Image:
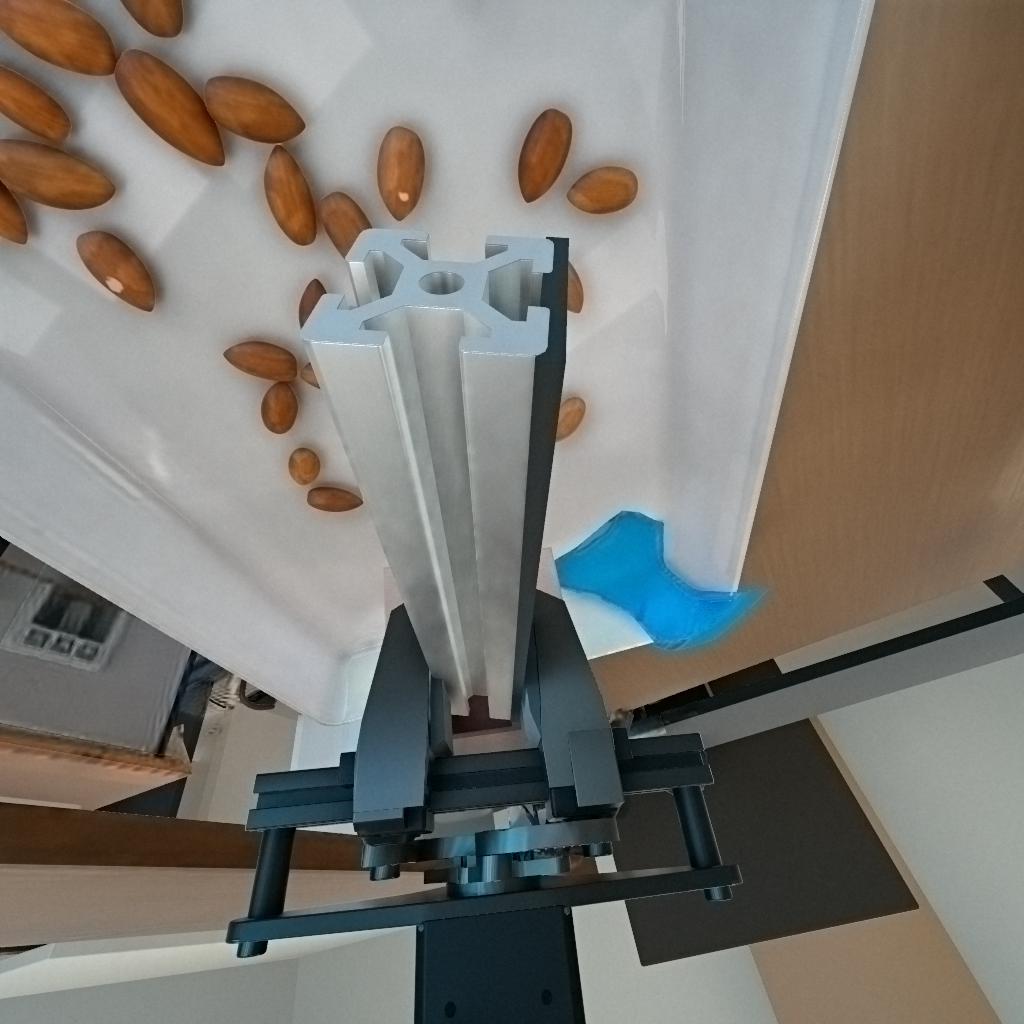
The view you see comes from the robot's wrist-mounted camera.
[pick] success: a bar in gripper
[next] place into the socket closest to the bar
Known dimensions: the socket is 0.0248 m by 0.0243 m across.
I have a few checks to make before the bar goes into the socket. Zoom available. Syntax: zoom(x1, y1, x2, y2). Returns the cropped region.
zoom(370, 560, 650, 840)
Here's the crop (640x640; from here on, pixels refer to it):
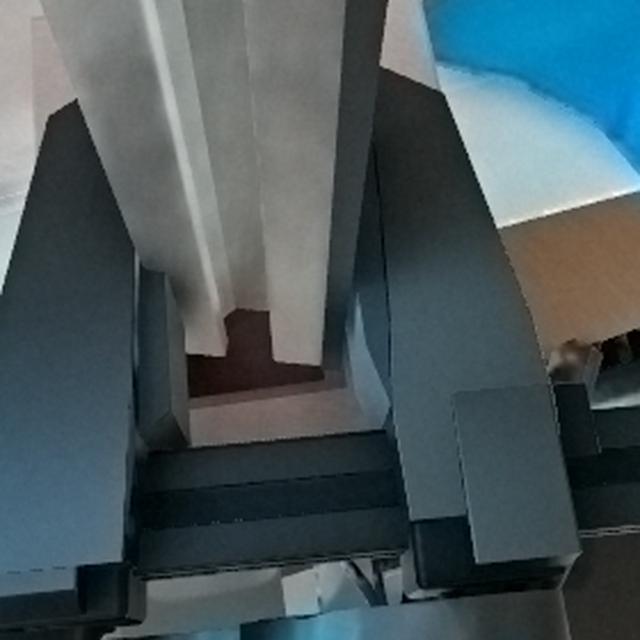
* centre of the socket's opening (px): (236, 301)
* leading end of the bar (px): (264, 279)
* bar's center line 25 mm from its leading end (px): (258, 213)
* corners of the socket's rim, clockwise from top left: (143, 228), (309, 204), (335, 378), (156, 408)
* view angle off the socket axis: 9.7°
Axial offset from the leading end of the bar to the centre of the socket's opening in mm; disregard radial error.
Unclear from nearly end-on: probably 12 to 30 mm. A side view would help.
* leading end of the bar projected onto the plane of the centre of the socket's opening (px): (264, 299)
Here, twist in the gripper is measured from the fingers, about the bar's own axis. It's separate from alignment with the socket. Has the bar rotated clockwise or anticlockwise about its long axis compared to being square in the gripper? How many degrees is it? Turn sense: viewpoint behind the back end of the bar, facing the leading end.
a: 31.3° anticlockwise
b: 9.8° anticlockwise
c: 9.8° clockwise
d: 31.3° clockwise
c
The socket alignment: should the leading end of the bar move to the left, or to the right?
left
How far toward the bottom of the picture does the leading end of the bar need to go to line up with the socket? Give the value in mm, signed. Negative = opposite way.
0.3
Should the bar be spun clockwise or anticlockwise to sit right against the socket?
anticlockwise
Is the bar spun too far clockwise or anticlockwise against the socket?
clockwise
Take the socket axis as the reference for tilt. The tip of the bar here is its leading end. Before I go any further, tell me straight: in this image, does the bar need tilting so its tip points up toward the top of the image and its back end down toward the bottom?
Yes
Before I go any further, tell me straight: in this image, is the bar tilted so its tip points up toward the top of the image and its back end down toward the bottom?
No
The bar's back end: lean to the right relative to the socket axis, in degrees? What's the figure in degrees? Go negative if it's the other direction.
-1.9
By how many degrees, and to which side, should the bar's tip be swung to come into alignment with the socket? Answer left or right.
1.9 degrees, left
